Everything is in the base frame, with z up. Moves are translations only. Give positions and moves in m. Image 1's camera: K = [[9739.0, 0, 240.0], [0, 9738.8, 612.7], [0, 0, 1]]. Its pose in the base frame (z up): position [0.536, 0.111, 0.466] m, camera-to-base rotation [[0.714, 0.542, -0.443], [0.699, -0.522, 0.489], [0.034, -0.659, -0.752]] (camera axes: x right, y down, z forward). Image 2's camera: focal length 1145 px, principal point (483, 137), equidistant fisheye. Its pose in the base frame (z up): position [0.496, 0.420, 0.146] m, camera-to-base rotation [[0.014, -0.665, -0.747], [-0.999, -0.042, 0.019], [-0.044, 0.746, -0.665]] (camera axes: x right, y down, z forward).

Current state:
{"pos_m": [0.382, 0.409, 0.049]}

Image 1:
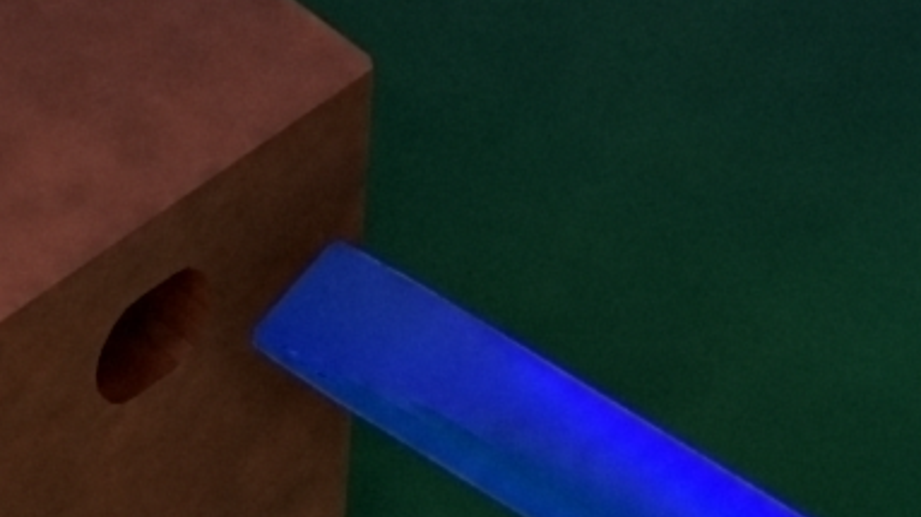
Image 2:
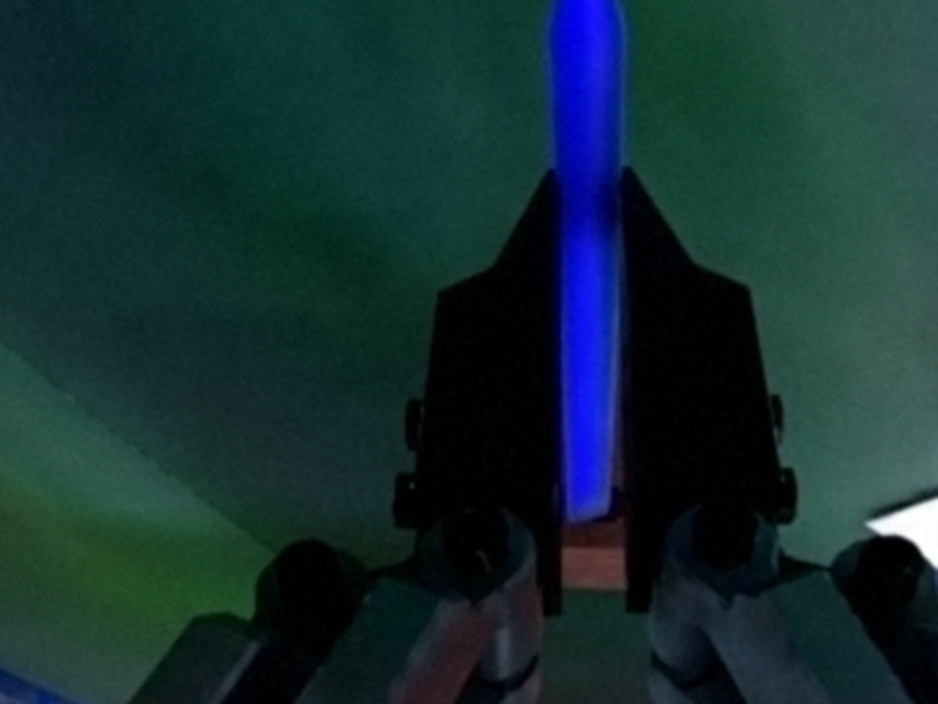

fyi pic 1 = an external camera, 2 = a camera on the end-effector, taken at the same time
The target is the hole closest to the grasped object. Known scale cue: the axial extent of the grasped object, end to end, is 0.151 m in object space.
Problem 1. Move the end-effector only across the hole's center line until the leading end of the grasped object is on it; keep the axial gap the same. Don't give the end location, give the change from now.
[0.000, -0.004, -0.006]
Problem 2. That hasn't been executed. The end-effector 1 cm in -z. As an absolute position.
[0.382, 0.409, 0.039]
